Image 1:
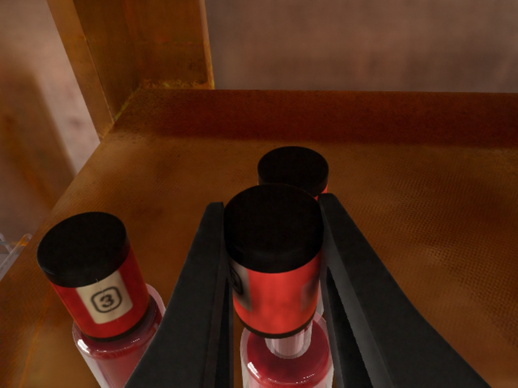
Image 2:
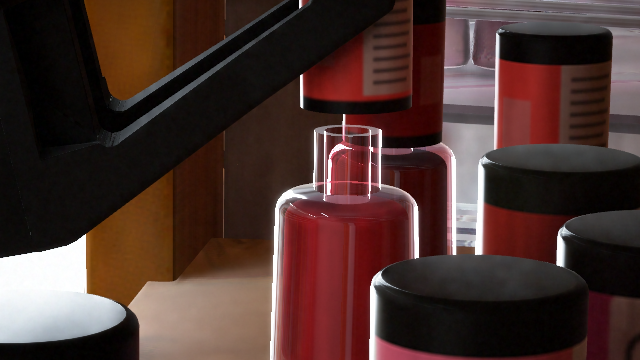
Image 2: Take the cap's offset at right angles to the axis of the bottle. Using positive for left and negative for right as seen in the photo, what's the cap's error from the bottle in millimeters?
-1.6 mm
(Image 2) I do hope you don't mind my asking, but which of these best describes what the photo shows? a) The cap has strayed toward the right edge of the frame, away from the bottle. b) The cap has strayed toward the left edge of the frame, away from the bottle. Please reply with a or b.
a
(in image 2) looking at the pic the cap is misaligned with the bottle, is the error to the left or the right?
to the right
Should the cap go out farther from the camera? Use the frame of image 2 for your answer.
No
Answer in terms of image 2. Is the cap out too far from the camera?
Yes
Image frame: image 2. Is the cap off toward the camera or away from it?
away
